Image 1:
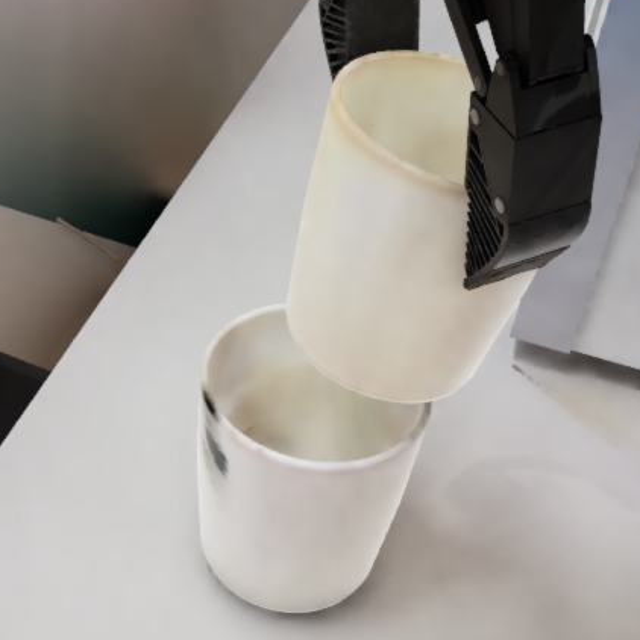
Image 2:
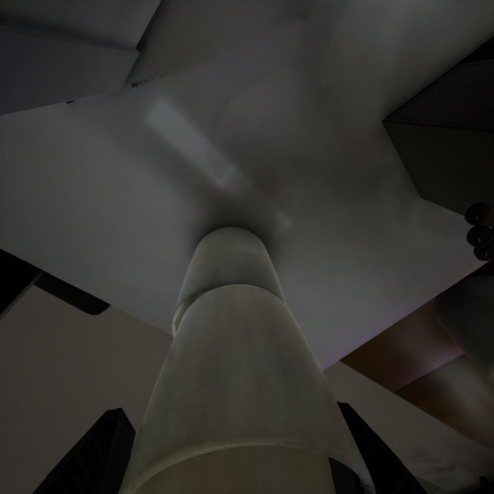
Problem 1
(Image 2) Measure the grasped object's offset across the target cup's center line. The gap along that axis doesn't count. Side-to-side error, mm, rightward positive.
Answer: 4 mm
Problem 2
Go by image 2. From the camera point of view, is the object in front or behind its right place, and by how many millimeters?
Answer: In front, 19 mm
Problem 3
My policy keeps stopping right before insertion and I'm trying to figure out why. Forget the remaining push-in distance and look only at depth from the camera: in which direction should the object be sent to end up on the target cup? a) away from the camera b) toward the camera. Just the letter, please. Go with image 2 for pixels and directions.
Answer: a
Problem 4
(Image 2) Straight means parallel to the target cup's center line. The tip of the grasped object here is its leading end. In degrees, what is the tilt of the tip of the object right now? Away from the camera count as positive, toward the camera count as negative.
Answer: +8°
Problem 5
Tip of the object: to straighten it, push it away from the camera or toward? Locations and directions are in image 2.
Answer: Toward
